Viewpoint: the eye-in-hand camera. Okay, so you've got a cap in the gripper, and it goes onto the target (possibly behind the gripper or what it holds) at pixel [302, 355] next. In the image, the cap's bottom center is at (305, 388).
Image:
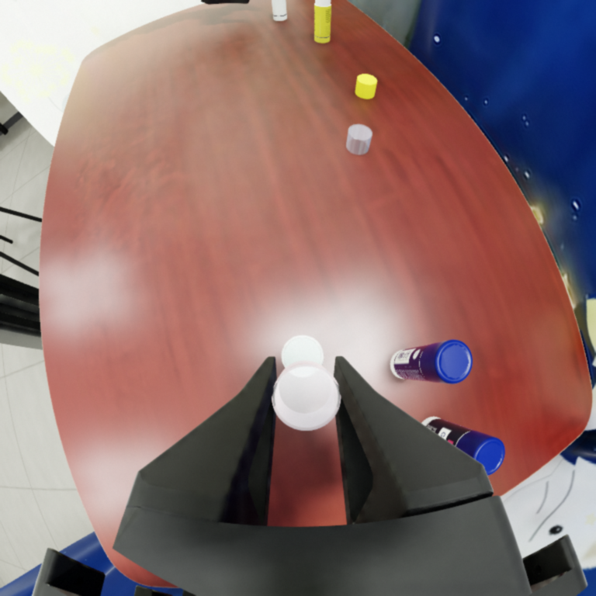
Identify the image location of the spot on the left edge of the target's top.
(281, 355)
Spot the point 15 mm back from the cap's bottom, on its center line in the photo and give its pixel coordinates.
(305, 393)
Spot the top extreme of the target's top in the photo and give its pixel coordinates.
(302, 334)
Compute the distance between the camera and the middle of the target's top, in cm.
15.8 cm
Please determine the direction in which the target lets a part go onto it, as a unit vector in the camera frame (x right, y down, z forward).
[0.03, 0.23, 0.97]
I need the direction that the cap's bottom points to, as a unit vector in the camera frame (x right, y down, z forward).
[0.00, 0.15, 0.99]
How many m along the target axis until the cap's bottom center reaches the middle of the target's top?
Hard to tell when looking along the axis: roughly 0.017 to 0.034 m. A look from the side would help.
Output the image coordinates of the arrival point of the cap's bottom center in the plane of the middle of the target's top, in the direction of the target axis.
(305, 384)
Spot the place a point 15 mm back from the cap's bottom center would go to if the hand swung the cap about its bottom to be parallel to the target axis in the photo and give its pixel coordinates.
(304, 391)
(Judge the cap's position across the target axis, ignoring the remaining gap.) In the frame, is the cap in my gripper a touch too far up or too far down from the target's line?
down
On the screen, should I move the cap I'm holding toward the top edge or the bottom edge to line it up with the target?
top
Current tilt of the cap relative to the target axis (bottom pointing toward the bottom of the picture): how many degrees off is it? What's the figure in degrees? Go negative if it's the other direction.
-4
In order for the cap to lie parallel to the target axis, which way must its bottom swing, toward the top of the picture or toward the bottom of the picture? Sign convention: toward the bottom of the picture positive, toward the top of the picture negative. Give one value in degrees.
4
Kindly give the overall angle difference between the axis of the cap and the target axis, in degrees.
5
